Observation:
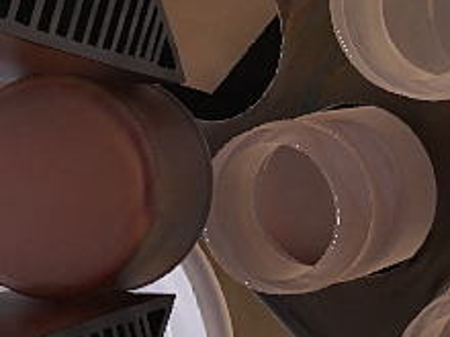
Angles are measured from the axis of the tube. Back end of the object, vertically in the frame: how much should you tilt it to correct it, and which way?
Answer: 4°, down
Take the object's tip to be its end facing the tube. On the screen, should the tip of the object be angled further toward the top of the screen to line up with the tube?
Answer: Yes
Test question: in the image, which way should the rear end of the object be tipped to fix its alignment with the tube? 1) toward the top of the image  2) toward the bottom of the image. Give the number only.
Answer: 2
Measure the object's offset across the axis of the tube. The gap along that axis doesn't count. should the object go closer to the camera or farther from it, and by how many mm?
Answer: closer to the camera, 11.0 mm
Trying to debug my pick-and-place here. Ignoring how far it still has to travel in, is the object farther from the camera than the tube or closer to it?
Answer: Farther
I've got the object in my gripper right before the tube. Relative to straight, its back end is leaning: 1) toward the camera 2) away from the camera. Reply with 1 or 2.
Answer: 1
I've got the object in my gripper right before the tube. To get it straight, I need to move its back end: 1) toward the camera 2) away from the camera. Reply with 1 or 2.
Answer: 2
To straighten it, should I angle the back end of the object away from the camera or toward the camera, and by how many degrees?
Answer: Away from the camera, 8 degrees
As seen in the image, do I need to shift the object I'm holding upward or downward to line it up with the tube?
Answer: downward
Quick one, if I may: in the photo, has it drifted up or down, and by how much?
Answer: Up, 9.0 mm
